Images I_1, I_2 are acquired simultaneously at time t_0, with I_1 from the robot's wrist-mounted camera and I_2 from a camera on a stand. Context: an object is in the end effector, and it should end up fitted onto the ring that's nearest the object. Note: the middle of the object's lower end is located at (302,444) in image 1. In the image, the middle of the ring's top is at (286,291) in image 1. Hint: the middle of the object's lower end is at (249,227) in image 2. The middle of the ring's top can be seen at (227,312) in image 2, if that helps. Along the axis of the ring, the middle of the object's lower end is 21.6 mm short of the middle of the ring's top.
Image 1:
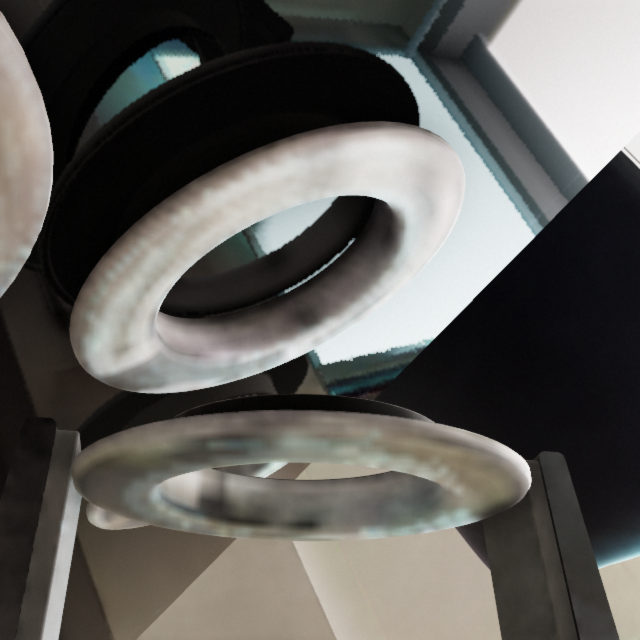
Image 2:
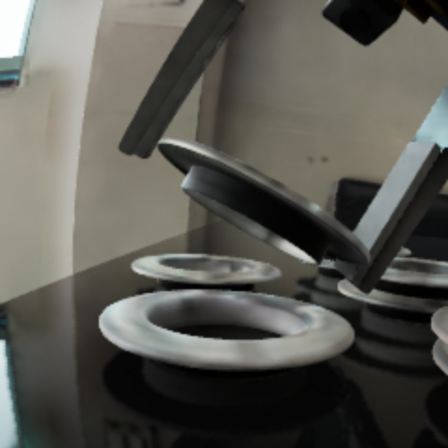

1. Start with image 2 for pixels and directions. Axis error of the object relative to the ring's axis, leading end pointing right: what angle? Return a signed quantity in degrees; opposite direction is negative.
-24.9

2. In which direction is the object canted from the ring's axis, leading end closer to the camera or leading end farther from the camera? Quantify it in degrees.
Closer, 8.7°

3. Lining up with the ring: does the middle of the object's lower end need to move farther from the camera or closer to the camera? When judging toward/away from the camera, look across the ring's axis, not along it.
Closer

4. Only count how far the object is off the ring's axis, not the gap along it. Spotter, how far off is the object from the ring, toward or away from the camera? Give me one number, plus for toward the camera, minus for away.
-9.3 mm

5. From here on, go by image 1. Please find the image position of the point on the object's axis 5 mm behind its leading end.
(302,476)

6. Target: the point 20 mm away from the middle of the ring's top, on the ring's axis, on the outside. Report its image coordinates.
(343,400)

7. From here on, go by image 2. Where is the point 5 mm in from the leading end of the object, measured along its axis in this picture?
(258,211)

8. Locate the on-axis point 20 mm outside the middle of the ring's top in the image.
(232,235)

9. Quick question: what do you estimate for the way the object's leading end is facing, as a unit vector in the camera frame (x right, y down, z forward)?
[-0.47, 0.88, -0.11]

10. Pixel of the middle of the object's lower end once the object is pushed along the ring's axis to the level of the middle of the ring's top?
(243,305)

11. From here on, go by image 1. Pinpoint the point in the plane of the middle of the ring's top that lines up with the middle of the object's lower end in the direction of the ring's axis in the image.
(246,328)

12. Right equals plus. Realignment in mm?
8.5 mm
